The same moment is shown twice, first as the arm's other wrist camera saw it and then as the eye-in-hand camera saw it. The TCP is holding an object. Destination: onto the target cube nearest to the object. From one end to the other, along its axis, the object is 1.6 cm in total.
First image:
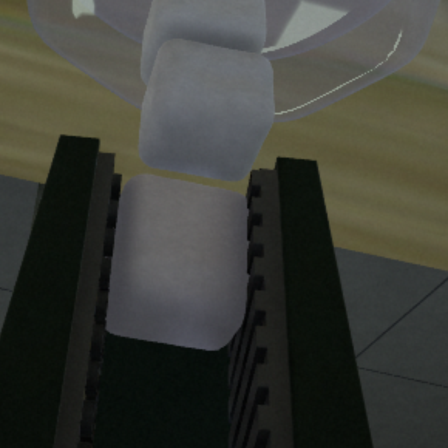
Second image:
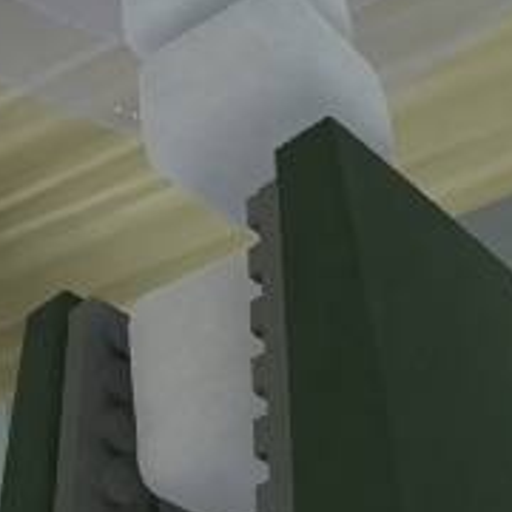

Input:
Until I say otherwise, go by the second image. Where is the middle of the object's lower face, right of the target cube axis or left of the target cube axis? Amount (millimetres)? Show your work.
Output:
Leading end at (250, 286), target cube at (277, 173)
Gap along the axis ≈ 10.1 mm
Pushed straight on, it lands at (234, 180)
Its miss has a component of 43.8 px left
Scale that way ≈ 12.58 px/mm
Offset = 43.8 / 12.58 = 3.5 mm
=> left, 3.5 mm

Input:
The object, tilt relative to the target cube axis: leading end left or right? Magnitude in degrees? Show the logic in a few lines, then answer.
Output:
Leading end at (250, 286)
10 mm back along its center line: (266, 406)
If it were straight, that would be at (267, 406)
The difference has a component of 1.5 px left
At about 14.21 px/mm, that's 1.5 / 14.21 = 0.1 mm
Its back end leans asin(0.1 / 10) = 1° that way, so its leading end points right
=> right, 1°

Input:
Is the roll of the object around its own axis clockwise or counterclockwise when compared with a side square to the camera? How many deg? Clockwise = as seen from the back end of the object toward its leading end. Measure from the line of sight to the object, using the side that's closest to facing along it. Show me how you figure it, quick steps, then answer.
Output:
Across its leading end, its midline runs from (167, 324) to (340, 246)
Square to the camera, that would run from (147, 300) to (353, 273)
So it's rolled about 29° counterclockwise
=> counterclockwise, 29°

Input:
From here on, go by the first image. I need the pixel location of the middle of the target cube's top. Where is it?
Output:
(204, 148)

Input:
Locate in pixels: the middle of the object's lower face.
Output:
(181, 202)

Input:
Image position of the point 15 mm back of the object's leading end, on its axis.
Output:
(174, 315)

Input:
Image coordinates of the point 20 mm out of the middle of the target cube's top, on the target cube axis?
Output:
(199, 286)

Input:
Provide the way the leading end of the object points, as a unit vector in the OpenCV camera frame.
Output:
[0.06, -0.69, 0.72]

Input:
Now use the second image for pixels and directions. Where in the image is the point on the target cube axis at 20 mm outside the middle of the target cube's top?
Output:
(316, 398)

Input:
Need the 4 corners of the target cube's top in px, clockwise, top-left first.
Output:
(144, 171), (305, 82), (402, 177), (253, 249)

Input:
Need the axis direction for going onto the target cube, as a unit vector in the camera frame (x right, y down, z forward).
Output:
[-0.09, -0.89, 0.45]

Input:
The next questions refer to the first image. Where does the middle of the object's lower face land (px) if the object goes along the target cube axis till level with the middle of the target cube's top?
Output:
(184, 137)

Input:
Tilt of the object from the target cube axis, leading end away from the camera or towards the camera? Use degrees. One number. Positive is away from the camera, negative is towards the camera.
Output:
0
